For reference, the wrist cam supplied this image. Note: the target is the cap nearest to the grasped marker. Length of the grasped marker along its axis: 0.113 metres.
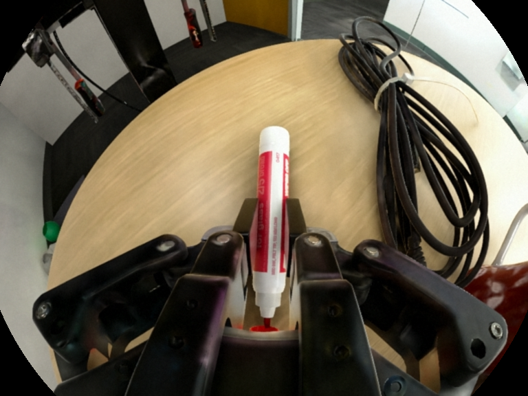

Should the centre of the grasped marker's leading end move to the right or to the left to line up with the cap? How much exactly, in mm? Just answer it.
Left, 1.3 mm
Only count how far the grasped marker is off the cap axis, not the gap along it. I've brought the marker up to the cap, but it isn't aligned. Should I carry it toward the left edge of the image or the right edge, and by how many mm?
The left edge, 1.3 mm
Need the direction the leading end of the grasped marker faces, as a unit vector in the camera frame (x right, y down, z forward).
[-0.05, 0.96, -0.29]
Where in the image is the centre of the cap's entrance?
[264, 329]
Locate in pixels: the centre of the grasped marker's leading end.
[266, 327]
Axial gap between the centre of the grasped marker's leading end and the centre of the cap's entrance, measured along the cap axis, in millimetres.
1.4 mm
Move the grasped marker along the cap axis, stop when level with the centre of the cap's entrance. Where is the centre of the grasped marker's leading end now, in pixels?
[266, 329]
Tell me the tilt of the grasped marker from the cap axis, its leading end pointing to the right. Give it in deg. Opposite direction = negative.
-1
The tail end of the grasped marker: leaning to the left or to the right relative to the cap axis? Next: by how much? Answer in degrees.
Right, 1°
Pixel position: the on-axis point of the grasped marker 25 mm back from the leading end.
[269, 282]
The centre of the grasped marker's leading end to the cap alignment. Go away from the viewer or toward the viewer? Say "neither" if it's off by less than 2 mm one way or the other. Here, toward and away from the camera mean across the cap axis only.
neither
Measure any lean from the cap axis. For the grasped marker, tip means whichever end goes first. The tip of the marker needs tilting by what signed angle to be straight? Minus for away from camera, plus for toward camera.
+3°
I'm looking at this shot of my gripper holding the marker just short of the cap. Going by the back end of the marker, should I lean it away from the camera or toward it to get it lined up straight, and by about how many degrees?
Away from the camera, 3°
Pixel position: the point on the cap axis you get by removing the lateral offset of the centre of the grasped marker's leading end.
[264, 327]
